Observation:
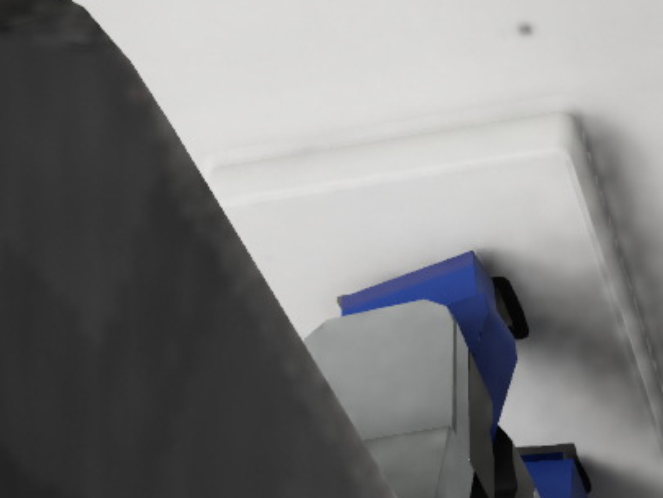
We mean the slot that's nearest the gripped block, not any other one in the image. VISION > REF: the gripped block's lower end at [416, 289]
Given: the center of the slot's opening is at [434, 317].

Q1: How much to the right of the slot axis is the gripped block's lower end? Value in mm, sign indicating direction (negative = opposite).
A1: -2.9
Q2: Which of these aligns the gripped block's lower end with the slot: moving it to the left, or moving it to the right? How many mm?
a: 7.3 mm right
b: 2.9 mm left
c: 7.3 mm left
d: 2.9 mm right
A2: d
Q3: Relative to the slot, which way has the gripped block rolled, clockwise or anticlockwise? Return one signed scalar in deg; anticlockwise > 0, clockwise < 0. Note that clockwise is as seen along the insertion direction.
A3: 7.0
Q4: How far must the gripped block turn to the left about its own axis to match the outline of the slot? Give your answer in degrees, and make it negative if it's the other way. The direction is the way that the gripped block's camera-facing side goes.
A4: -7.0
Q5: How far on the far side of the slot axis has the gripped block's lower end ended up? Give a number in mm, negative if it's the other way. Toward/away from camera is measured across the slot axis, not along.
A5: -8.0
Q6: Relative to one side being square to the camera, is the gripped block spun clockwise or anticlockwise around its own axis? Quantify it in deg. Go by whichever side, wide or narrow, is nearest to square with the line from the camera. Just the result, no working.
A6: anticlockwise, 22.9 deg
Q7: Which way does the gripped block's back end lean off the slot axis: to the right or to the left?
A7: right
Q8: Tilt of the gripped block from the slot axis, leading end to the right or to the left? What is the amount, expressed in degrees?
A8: left, 10.7 deg
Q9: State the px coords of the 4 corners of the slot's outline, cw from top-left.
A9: [353, 303], [498, 286], [515, 330], [374, 345]
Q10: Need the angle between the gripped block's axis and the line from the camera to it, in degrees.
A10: 47.3 deg
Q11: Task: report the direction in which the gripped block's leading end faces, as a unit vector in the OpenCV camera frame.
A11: [-0.04, -0.65, 0.76]
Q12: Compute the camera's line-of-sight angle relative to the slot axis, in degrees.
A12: 48.7 deg
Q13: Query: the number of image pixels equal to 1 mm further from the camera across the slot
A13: 4.9
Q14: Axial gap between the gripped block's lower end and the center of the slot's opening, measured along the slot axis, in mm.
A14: 3.0 mm
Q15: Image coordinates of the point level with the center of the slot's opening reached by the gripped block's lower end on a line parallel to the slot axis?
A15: [420, 272]
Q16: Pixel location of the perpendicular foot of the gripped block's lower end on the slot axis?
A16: [431, 334]
